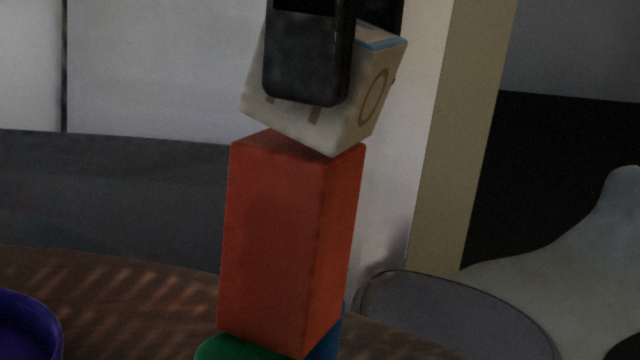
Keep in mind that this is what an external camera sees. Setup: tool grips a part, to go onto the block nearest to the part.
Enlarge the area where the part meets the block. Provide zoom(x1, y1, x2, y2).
zoom(140, 20, 420, 300)
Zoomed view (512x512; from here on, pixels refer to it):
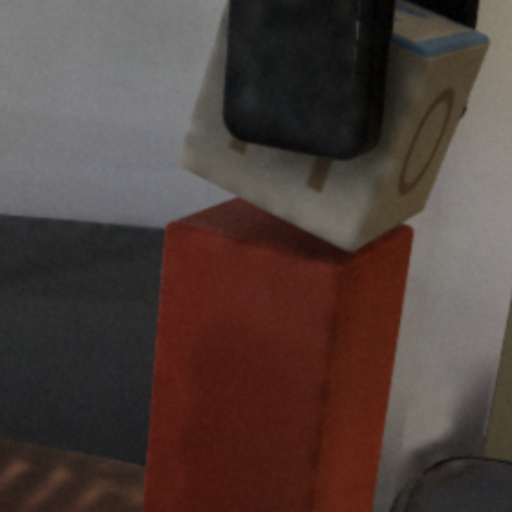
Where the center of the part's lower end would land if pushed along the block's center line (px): (300, 221)
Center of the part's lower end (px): (304, 191)
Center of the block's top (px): (294, 223)

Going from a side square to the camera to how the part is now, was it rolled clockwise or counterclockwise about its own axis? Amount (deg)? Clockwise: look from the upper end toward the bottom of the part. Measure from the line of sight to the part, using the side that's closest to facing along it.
19° clockwise

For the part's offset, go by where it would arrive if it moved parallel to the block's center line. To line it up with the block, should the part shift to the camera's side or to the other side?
the camera's side

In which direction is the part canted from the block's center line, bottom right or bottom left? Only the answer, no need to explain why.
Left
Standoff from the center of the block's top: 4.8 mm

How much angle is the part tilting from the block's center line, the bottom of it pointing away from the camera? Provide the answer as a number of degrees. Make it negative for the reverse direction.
5

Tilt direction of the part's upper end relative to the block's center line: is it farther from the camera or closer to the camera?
Closer
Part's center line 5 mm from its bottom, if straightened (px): (308, 160)
